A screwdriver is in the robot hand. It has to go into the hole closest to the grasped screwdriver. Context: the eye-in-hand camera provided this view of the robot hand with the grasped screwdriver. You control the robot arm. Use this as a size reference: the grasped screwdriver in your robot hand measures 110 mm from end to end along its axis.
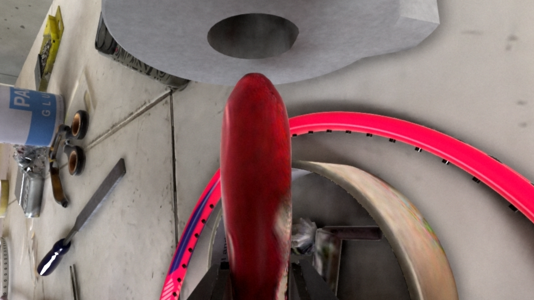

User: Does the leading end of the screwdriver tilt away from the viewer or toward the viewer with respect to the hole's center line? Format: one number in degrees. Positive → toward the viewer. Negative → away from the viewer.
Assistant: 3
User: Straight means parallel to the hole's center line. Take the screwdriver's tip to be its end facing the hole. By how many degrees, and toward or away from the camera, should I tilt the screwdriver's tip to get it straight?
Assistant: 3 degrees, away from the camera.
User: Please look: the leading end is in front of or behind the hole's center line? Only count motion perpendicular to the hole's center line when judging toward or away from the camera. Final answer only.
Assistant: Behind
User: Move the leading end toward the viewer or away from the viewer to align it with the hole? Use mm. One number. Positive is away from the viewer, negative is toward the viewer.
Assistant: -6
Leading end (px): [254, 75]
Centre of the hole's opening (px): [253, 39]
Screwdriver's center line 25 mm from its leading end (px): [256, 159]
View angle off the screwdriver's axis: 71°
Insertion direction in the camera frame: [-0.03, -0.99, 0.17]
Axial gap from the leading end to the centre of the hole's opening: 8 mm
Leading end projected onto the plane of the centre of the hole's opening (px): [253, 49]
